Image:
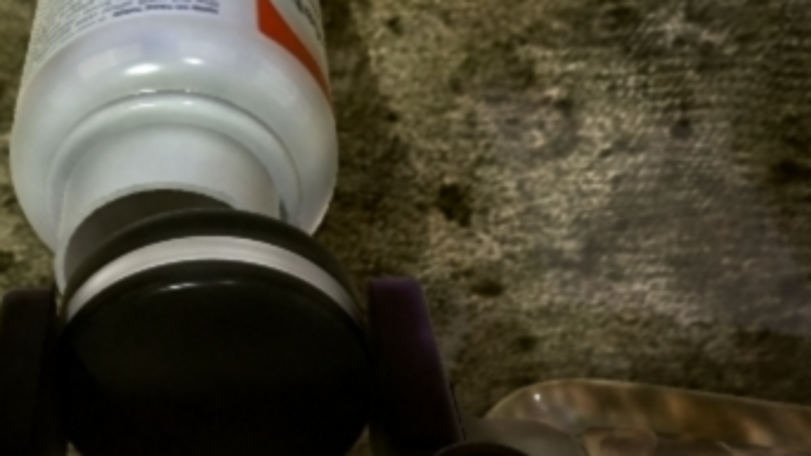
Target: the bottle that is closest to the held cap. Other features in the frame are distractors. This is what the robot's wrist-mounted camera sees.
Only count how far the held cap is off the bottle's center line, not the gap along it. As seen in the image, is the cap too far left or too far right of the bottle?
Too far right
